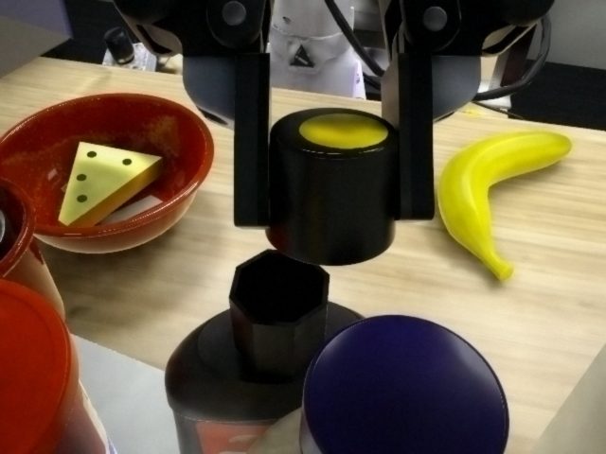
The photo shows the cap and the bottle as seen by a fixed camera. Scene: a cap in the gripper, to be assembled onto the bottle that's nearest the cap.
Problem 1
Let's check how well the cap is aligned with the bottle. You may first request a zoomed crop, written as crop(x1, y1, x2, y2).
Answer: crop(190, 60, 510, 380)
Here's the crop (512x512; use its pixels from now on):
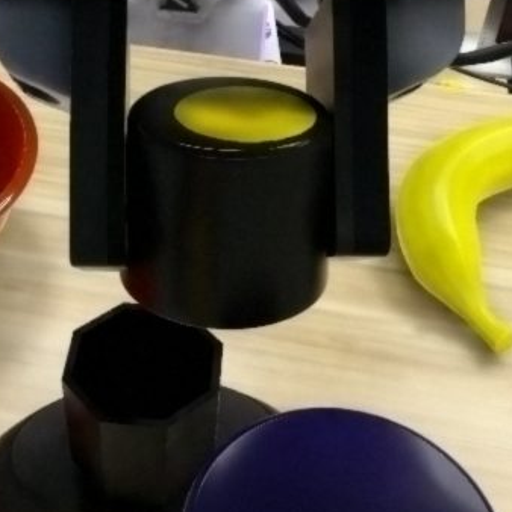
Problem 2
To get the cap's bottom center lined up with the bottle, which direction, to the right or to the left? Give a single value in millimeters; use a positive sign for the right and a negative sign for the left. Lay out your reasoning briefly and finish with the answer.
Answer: Bottom at (223,269), bottle at (144,361)
Gap along the axis ≈ 13.9 mm
Pushed straight on, it lands at (219,328)
Its miss has a component of 74.1 px to the right
Scale that way ≈ 6.19 px/mm
Offset = 74.1 / 6.19 = 12.0 mm
So: -12.0
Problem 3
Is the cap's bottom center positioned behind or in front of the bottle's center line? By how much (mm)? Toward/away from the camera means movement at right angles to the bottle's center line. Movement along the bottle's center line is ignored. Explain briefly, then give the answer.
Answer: Bottom at (223,269), bottle at (144,361)
Gap along the axis ≈ 13.9 mm
Pushed straight on, it lands at (219,328)
Its miss has a component of 34.5 px away from the viewer
Scale that way ≈ 4.75 px/mm
Offset = 34.5 / 4.75 = 7.3 mm
So: 7.3 mm behind
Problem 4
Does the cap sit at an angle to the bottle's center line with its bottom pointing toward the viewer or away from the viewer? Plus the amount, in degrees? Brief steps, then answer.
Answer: Bottom at (223,269)
20 mm back along its center line: (228,150)
If it were straight, that would be at (230,167)
The difference has a component of 19.9 px away from the viewer
At about 4.46 px/mm, that's 19.9 / 4.46 = 4.5 mm
Its top leans asin(4.5 / 20) = 13° that way, so its bottom points toward the viewer
So: 13° toward
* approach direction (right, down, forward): [-0.02, 0.70, 0.71]
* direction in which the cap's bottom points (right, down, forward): [-0.01, 0.85, 0.53]
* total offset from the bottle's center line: 14.0 mm
